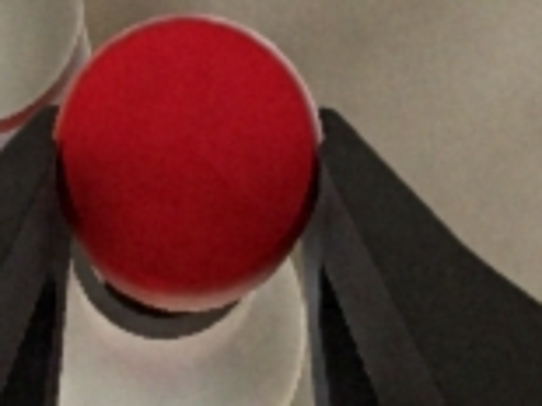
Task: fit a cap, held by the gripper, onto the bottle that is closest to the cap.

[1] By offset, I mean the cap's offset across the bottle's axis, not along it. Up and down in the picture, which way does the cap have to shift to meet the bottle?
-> Down
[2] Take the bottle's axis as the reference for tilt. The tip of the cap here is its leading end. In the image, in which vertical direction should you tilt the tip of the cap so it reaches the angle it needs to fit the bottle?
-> Down
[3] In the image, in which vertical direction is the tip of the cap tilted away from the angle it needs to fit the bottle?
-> Up
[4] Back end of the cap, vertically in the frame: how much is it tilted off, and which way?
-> 7°, down
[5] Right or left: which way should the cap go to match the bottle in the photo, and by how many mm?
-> Left, 2.3 mm
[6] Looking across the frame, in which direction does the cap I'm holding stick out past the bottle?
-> To the right.
